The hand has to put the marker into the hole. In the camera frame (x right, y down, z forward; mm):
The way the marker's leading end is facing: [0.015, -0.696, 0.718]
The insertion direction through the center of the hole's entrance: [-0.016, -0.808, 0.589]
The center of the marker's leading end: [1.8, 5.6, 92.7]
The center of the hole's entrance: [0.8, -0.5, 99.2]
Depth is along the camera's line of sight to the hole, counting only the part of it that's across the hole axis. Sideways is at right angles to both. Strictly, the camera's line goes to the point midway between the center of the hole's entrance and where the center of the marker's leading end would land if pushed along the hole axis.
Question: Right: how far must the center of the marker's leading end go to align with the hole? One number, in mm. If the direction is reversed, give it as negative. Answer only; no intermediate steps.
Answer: -1.0

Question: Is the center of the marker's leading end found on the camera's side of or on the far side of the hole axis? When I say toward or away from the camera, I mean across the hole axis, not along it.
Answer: camera's side

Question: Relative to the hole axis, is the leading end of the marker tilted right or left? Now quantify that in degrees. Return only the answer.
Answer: right, 1.5°

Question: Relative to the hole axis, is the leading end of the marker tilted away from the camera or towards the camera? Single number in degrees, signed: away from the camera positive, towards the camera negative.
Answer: 9.9
